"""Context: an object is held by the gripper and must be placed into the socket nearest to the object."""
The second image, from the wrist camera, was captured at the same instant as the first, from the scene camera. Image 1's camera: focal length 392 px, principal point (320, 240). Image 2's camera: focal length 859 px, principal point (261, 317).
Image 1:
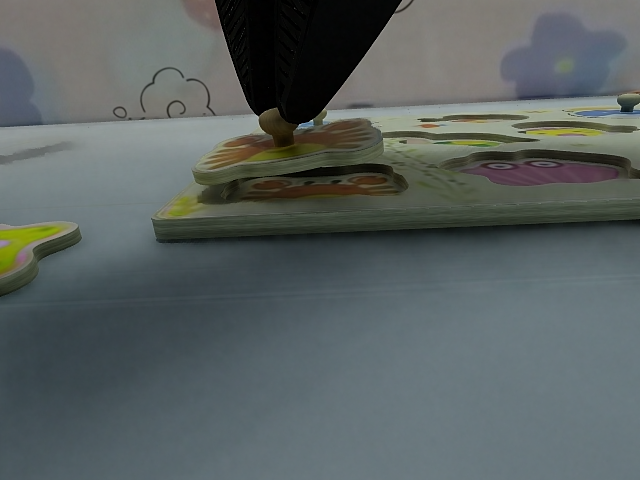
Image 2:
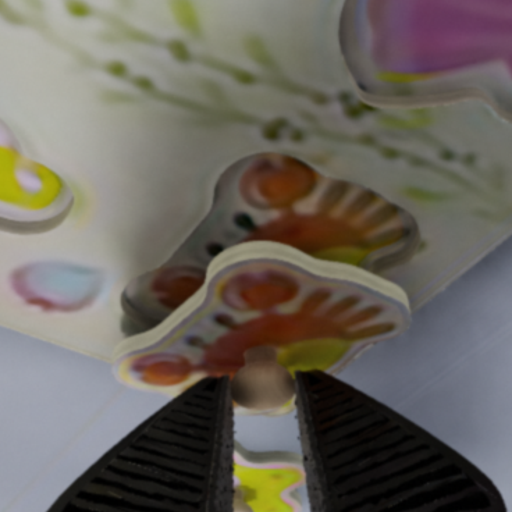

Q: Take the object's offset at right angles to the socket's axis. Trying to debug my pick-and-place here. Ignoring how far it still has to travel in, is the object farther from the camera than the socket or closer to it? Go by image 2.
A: Farther
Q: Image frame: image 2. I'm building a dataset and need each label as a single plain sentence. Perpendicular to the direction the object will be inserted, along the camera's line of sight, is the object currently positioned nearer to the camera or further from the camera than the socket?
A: It is positioned further from the camera.
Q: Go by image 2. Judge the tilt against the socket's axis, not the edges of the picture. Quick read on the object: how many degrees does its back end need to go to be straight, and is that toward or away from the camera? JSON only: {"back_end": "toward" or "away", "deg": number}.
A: {"back_end": "toward", "deg": 8}
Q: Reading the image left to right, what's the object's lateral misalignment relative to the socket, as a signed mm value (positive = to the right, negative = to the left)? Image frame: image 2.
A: -3 mm
